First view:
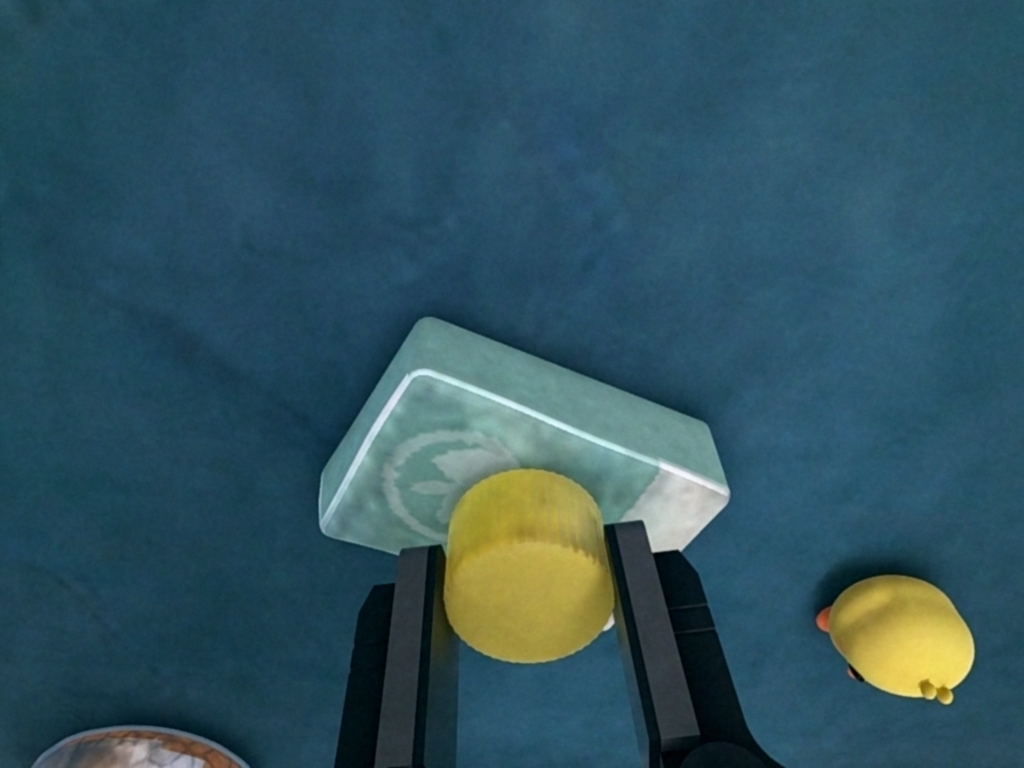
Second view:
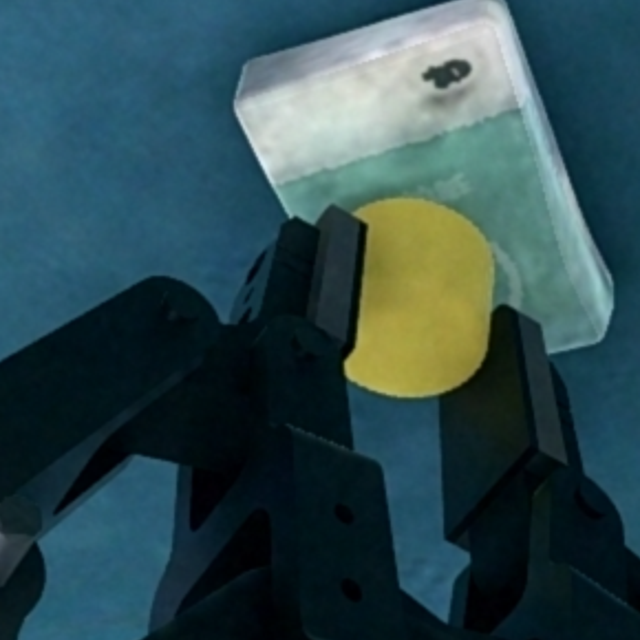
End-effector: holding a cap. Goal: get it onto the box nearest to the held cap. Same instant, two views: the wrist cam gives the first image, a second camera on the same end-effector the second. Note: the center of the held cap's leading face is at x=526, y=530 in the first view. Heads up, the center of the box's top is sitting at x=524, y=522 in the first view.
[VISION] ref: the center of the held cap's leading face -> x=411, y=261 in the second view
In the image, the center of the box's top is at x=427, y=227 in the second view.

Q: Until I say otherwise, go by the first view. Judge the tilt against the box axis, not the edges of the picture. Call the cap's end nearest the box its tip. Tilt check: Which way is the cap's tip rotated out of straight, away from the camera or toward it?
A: The tip is rotated 6° away from the camera.
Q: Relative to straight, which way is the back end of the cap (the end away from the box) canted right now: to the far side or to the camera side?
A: Camera side
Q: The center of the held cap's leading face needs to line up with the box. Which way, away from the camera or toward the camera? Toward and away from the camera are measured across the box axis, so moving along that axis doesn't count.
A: away
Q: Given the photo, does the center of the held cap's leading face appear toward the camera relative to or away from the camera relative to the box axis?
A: toward
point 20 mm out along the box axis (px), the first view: x=530, y=602
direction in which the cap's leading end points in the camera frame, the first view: [-0.01, -0.47, 0.88]
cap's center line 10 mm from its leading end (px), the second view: x=405, y=299
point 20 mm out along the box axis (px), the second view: x=421, y=296
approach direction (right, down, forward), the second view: [0.13, -0.45, 0.88]
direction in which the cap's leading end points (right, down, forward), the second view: [0.17, -0.53, 0.83]
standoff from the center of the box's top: 6 mm
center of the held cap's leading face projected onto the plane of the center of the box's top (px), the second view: x=413, y=240
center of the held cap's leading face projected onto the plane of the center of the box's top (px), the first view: x=524, y=508
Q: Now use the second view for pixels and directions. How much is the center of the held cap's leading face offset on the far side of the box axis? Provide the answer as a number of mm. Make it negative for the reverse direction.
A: 3
